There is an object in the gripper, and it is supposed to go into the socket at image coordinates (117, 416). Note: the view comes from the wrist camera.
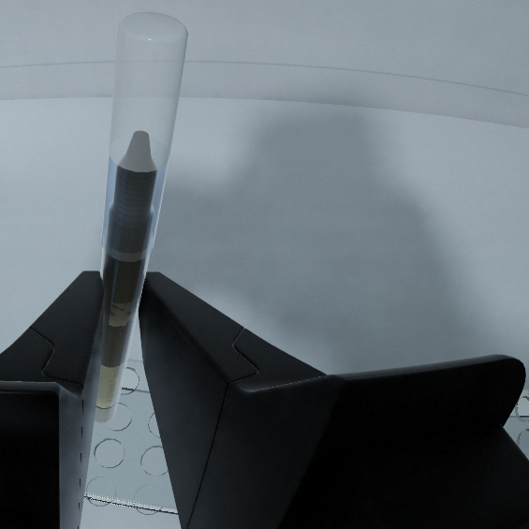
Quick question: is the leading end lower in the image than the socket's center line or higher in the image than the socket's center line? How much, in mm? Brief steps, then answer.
Leading end at [101, 411], socket at [117, 416]
Gap along the axis ≈ 32.2 mm
Pushed straight in, it lands at [113, 430]
Its miss has a component of 13.6 px toward the bottom of the picture
Scale that way ≈ 2.4 px/mm
Offset = 13.6 / 2.4 = 5.7 mm
Final answer: 5.7 mm lower
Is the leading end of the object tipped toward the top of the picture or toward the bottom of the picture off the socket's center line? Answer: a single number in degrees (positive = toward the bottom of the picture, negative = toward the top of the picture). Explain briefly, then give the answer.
Leading end at [101, 411]
50 mm back along its center line: [113, 336]
If it were straight, that would be at [72, 363]
The difference has a component of 25.8 px toward the top of the picture
At about 3.71 px/mm, that's 25.8 / 3.71 = 7.0 mm
Its top leans asin(7.0 / 50) = 8° that way, so its leading end points toward the bottom of the picture
Final answer: 8
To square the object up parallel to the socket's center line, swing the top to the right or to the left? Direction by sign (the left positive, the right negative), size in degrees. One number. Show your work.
Leading end at [101, 411]
50 mm back along its center line: [113, 336]
If it were straight, that would be at [72, 363]
The difference has a component of 40.8 px to the right
At about 3.97 px/mm, that's 40.8 / 3.97 = 10.3 mm
Its top leans asin(10.3 / 50) = 12° that way, so its leading end points to the left
Final answer: 12
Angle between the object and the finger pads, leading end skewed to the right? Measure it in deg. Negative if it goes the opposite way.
0
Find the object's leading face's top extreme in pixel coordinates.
[101, 398]
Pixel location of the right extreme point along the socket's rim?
[131, 415]
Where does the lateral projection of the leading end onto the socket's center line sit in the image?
[106, 395]
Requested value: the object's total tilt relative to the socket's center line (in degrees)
14
